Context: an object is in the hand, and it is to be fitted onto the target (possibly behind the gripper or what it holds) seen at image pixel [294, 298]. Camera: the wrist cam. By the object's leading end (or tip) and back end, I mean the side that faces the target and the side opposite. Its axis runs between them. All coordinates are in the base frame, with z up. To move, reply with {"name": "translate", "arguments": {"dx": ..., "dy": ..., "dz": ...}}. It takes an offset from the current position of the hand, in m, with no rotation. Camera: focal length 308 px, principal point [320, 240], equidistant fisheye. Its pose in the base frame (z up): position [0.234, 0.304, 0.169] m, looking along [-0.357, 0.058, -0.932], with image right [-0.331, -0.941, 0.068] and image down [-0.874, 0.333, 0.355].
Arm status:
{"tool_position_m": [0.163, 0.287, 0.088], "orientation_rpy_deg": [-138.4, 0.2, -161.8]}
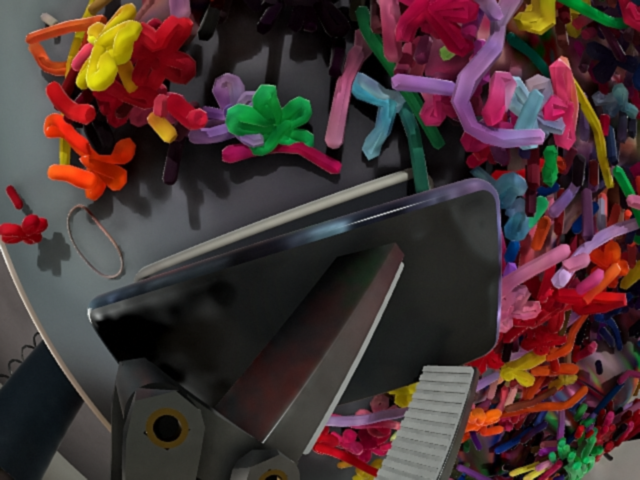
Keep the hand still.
{"name": "translate", "arguments": {"dx": 0.000, "dy": 0.000, "dz": 0.000}}
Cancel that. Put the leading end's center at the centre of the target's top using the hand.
{"name": "translate", "arguments": {"dx": -0.005, "dy": 0.004, "dz": -0.036}}
